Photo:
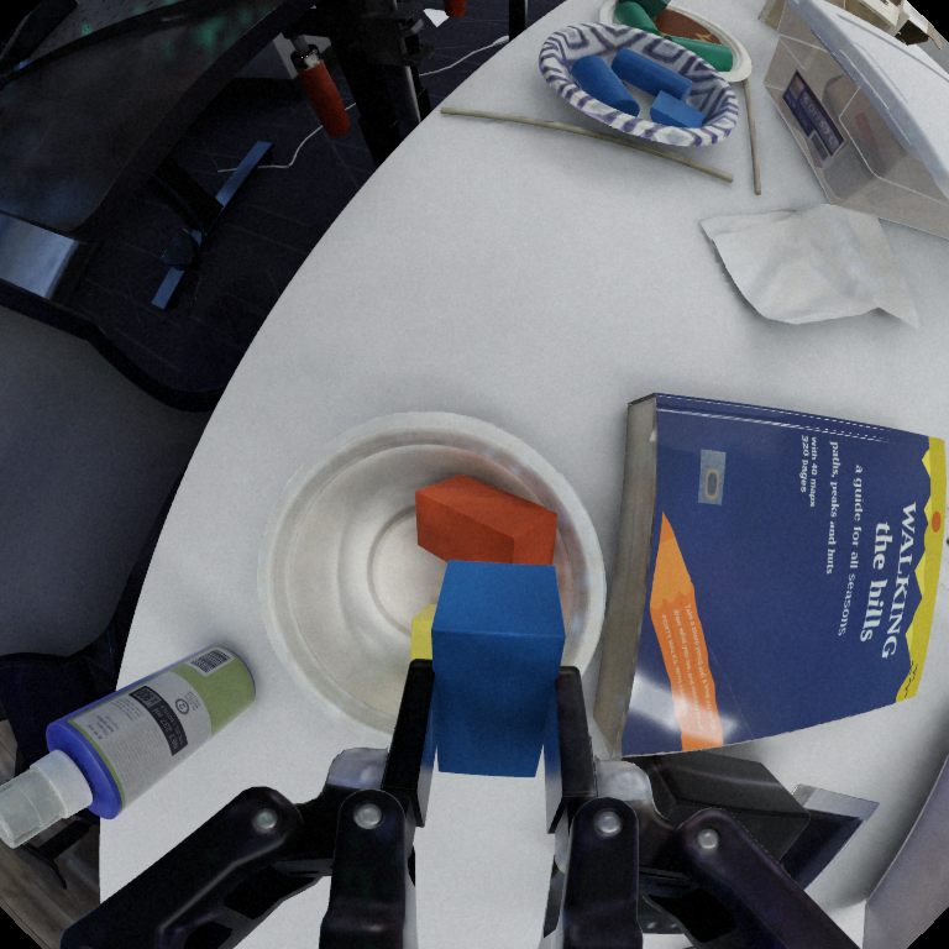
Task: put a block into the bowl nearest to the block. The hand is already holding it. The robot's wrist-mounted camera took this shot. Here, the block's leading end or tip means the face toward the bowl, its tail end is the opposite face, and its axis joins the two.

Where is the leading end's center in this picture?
(496, 644)

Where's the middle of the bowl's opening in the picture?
(421, 598)

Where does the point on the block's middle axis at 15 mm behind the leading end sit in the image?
(494, 678)

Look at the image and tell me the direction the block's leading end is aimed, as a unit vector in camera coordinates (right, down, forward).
[0.07, -0.34, 0.94]

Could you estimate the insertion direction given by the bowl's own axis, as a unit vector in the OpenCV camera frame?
[0.05, 0.03, 1.00]

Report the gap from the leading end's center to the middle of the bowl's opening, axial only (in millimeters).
47.9

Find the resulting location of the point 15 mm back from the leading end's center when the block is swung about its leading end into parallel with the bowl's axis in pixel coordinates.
(495, 662)

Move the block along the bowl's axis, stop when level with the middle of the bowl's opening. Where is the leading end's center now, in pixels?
(496, 604)

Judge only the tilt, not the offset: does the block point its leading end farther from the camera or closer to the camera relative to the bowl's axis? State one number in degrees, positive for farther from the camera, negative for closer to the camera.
-22

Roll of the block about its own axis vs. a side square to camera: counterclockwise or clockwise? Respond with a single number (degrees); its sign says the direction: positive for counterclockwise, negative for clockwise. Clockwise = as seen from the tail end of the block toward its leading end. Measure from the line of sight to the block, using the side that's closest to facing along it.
-1
